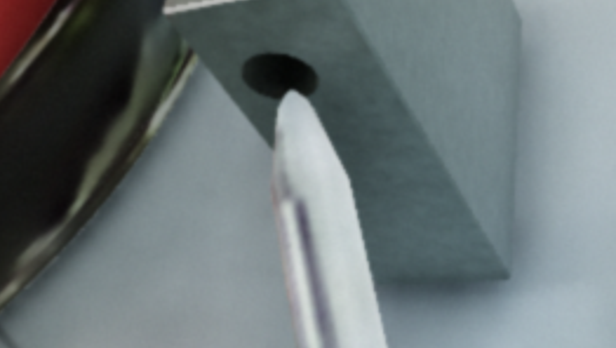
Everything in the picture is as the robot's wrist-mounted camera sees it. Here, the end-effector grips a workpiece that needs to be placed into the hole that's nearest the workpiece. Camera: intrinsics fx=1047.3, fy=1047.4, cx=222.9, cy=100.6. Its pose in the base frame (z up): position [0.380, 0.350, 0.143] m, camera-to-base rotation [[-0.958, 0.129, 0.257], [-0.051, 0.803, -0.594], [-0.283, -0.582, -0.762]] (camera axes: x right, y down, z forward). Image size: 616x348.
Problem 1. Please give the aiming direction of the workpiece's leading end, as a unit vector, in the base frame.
[0.17, -0.98, -0.06]
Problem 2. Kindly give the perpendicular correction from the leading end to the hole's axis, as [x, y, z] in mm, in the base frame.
[1.6, -0.2, 0.3]
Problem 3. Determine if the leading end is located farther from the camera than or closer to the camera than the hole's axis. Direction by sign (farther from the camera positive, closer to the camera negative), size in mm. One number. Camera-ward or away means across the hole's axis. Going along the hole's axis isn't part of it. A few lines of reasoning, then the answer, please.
Leading end at (291, 93), hole at (279, 77)
Gap along the axis ≈ 2.0 mm
Pushed straight in, it lands at (294, 78)
Its miss has a component of 1.5 px closer to the camera
Scale that way ≈ 5.12 px/mm
Offset = 1.5 / 5.12 = 0.3 mm
Final answer: -0.3
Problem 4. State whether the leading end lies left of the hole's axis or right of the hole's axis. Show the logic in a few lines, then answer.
Leading end at (291, 93), hole at (279, 77)
Gap along the axis ≈ 2.0 mm
Pushed straight in, it lands at (294, 78)
Its miss has a component of 14.4 px right
Scale that way ≈ 8.85 px/mm
Offset = 14.4 / 8.85 = 1.6 mm
Final answer: Right
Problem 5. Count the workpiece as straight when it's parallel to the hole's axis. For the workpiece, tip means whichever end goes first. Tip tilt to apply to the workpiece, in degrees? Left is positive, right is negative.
-16°
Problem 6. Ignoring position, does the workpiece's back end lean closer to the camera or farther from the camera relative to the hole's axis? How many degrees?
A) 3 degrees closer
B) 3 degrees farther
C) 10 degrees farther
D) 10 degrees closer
D
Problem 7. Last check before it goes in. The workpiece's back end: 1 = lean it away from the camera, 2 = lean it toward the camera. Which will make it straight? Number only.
1
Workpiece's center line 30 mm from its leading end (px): (337, 329)
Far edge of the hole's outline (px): (275, 99)
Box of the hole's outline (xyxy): [240, 53, 318, 100]
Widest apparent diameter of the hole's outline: 80 px
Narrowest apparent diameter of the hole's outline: 46 px
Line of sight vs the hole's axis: 55 degrees
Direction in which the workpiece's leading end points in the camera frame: [-0.10, -0.73, 0.67]
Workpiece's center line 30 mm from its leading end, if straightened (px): (243, 345)
